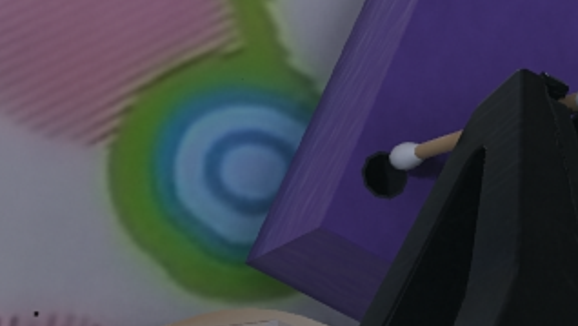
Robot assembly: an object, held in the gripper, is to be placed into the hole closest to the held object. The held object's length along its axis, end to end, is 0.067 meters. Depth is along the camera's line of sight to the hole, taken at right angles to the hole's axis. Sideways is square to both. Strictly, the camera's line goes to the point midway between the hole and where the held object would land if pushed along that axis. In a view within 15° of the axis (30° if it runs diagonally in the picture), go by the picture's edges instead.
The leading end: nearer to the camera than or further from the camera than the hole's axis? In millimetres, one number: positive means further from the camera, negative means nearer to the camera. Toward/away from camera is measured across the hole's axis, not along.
2

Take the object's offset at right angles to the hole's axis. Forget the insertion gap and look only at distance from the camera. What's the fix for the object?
Move it toward the camera.

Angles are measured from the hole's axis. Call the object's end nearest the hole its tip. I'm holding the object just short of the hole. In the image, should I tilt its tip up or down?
Down

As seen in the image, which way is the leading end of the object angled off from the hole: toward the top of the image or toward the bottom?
top

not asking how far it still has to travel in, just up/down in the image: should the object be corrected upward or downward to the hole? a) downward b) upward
a

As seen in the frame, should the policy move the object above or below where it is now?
Below
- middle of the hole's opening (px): (384, 175)
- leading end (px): (396, 159)
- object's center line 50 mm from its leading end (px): (561, 108)
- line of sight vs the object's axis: 23 deg
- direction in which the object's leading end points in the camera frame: [-0.32, 0.25, 0.91]
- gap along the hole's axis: 2 mm
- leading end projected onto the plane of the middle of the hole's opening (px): (391, 162)
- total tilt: 5 deg
